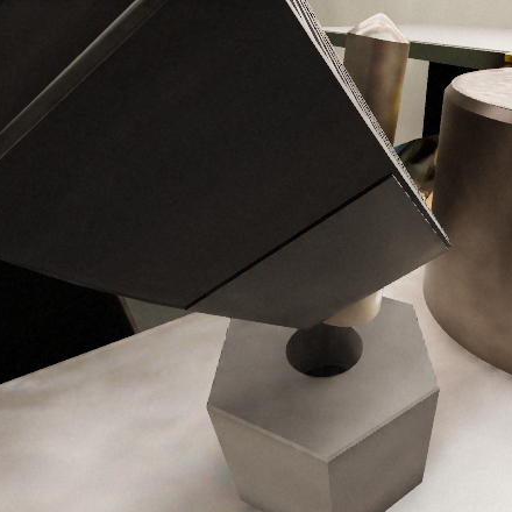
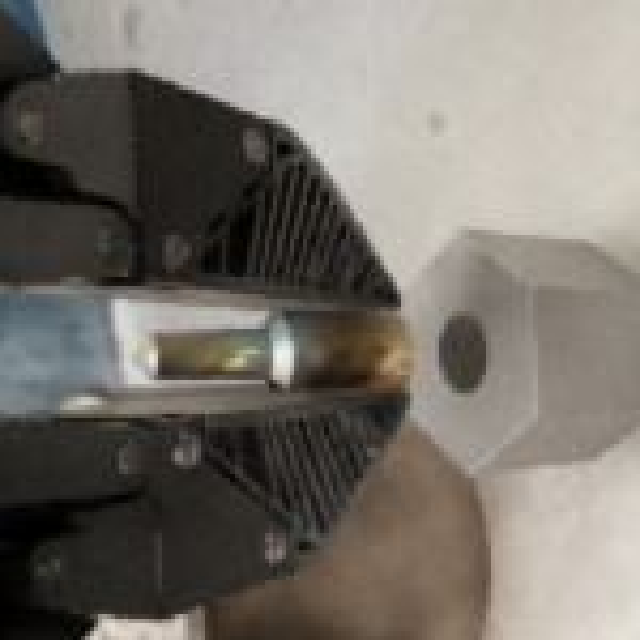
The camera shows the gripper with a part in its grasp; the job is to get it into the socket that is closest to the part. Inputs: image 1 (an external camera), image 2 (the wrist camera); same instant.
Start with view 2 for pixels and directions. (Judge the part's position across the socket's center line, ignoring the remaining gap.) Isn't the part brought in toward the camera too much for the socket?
No

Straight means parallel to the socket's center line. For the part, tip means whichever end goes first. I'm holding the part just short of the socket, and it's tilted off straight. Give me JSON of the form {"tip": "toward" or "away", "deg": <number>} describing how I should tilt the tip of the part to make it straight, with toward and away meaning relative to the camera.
{"tip": "away", "deg": 8}

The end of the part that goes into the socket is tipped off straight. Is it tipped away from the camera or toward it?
toward

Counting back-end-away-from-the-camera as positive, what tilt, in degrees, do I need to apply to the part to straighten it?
-8 degrees

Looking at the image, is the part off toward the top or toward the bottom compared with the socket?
It's off toward the top of the image.

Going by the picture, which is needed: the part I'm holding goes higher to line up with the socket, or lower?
lower

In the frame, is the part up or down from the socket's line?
It's up from the line in the frame.
